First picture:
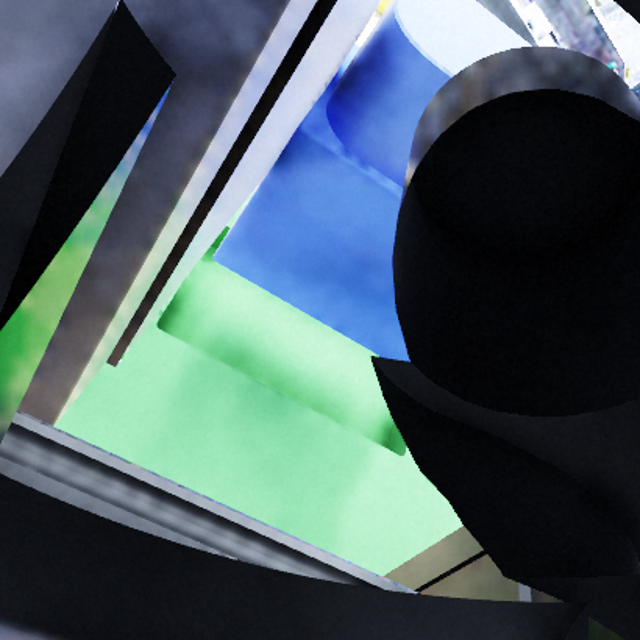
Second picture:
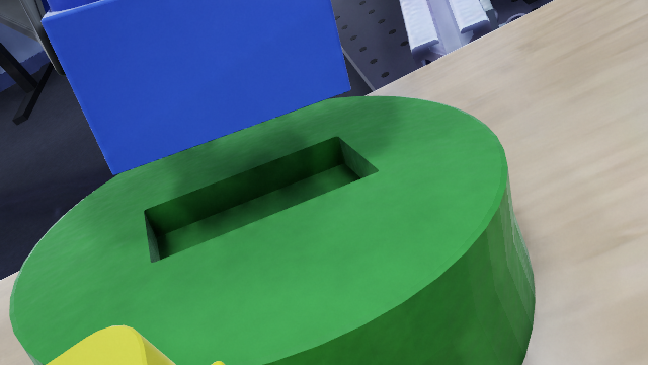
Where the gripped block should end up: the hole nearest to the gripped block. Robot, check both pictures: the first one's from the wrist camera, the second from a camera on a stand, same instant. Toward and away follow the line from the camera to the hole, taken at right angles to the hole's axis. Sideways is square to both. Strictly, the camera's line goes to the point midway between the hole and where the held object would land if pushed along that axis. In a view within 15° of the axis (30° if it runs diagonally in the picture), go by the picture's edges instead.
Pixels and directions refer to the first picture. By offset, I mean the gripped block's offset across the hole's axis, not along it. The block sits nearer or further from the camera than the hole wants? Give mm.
Further, 1.8 mm.
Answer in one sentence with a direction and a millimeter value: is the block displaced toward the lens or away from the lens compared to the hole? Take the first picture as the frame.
It is displaced 1.8 mm away from the lens.
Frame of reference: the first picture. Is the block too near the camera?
No
